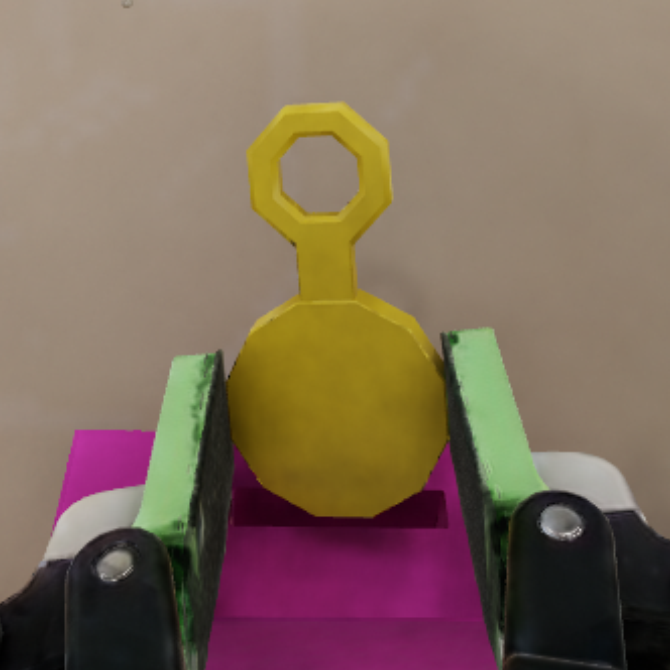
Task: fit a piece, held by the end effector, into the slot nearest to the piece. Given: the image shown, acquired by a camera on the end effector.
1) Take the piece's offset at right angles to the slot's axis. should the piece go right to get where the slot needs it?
no

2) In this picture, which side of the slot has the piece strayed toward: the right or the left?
It has strayed toward the right.

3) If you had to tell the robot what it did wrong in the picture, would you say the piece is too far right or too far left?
I'd say it's too far right.

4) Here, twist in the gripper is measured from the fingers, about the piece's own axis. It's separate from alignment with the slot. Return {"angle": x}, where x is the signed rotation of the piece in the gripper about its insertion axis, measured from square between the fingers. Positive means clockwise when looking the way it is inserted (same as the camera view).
{"angle": 10}

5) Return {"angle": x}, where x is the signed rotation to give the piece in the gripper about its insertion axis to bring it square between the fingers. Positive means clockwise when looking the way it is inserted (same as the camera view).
{"angle": -10}

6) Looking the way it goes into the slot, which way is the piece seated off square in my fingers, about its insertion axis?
Clockwise

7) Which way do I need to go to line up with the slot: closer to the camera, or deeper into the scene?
Deeper into the scene.

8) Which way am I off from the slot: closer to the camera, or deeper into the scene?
Closer to the camera.

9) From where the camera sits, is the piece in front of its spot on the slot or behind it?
in front

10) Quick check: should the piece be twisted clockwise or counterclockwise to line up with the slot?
counterclockwise

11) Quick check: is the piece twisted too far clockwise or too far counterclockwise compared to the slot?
clockwise

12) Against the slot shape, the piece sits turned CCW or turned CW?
CW

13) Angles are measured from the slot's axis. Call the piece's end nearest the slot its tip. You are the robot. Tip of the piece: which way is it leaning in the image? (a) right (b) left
a

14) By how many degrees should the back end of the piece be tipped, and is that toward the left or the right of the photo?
12°, toward the right.

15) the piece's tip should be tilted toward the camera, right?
no

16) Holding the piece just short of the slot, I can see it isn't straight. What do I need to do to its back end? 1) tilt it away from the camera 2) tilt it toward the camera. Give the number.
2

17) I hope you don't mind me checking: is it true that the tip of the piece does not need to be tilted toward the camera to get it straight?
Yes
